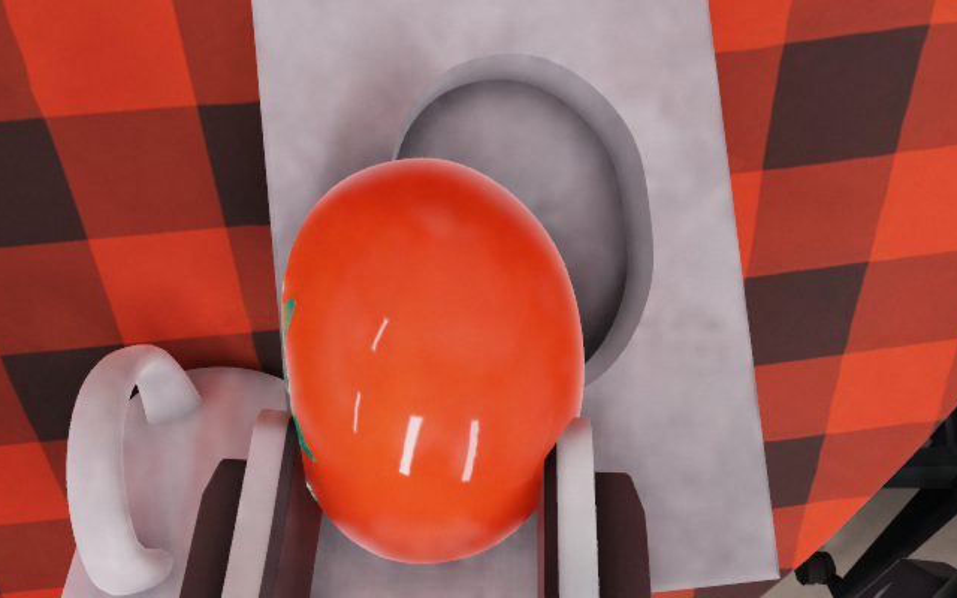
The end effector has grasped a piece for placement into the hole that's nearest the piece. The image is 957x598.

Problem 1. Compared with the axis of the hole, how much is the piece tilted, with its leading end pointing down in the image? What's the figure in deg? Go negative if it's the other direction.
-14

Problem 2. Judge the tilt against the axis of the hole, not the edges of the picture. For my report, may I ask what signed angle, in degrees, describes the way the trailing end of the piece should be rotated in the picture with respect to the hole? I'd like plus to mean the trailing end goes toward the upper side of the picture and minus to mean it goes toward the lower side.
+14°

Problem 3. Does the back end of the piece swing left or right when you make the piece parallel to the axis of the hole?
left

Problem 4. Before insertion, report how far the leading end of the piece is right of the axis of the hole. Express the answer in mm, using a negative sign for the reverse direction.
-17

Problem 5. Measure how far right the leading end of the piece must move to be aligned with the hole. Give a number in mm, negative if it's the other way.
17

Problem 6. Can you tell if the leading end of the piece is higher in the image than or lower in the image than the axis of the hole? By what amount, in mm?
21 mm lower

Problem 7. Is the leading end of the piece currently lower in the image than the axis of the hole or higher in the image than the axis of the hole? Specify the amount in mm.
21 mm lower
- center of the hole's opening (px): [520, 226]
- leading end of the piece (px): [430, 352]
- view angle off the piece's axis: 17 degrees
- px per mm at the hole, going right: 5.7
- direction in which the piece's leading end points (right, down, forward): [-0.07, -0.16, 0.98]
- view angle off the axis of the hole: 9 degrees
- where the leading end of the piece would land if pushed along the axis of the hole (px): [426, 347]
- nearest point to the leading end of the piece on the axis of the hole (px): [535, 216]
